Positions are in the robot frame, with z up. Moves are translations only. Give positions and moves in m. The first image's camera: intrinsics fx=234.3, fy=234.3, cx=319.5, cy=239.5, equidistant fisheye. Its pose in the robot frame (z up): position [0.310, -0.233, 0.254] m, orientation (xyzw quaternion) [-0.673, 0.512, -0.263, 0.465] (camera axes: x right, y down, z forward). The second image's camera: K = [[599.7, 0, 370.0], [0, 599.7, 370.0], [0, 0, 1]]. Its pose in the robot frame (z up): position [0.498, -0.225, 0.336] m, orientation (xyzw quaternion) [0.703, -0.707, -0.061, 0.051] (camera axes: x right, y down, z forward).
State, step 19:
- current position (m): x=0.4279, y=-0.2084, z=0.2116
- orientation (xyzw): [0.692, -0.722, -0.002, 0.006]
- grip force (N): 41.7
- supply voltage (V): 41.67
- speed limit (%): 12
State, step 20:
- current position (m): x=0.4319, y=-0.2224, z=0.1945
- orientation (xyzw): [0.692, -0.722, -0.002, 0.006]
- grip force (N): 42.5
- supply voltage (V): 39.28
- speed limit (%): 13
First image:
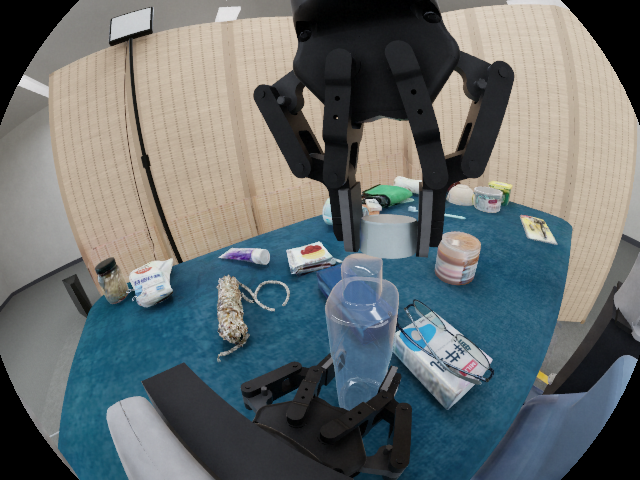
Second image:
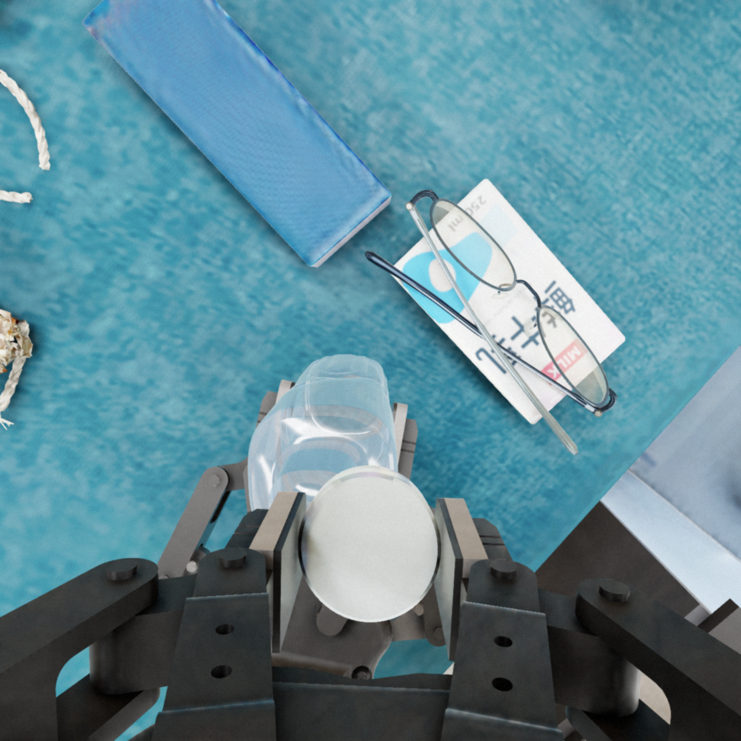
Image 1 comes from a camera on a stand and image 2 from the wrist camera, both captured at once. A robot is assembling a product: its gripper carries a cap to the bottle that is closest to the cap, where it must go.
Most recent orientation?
[0.692, -0.722, -0.002, 0.006]
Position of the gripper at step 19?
x=0.4279, y=-0.2084, z=0.2116
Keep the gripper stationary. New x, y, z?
x=0.4319, y=-0.2224, z=0.1945
